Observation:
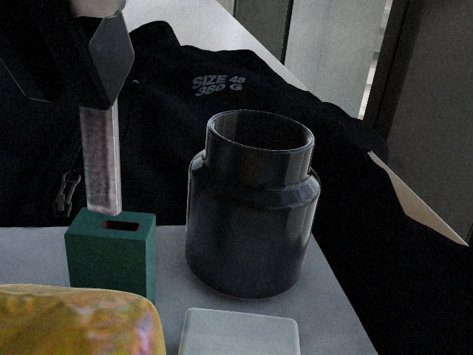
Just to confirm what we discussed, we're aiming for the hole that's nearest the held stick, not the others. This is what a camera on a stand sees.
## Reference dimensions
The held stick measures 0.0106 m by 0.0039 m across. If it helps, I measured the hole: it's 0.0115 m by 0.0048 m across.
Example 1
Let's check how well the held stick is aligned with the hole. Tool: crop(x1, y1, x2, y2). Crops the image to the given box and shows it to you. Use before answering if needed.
crop(10, 100, 240, 330)
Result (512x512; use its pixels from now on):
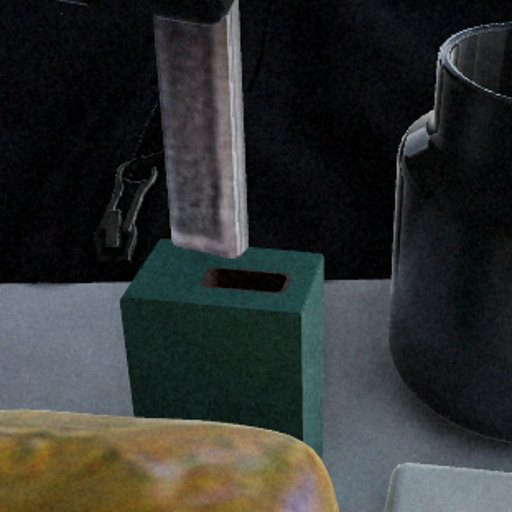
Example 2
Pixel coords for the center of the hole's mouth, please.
(246, 280)
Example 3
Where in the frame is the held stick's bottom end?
(210, 248)
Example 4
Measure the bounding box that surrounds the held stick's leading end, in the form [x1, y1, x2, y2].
[169, 234, 251, 262]
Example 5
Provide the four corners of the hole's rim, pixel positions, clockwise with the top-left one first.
(213, 267), (288, 274), (280, 292), (203, 285)
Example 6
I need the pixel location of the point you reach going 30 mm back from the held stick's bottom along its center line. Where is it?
(198, 50)
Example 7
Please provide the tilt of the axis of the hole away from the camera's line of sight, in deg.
55°
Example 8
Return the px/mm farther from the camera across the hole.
3.8
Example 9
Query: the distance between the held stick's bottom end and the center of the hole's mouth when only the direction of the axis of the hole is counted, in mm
8 mm
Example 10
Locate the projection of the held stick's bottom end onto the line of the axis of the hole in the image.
(244, 235)
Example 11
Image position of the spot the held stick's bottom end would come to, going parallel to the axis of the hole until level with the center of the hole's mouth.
(213, 294)
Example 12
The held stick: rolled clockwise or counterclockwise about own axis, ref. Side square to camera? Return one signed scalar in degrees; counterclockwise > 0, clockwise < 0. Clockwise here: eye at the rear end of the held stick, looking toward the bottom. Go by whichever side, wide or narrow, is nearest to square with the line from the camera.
-30
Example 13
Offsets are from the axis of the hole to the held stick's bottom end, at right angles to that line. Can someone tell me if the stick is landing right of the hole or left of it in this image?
It's landing left of it.
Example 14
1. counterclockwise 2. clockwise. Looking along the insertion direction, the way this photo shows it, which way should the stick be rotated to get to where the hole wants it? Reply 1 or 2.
1
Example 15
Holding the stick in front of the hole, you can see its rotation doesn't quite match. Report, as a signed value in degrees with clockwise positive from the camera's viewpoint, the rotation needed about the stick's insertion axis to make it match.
-11 degrees
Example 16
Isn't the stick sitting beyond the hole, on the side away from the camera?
No
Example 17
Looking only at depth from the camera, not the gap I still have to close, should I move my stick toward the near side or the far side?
Toward the far side.
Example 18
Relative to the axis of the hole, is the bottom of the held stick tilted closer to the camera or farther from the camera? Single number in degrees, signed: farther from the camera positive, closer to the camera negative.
-1
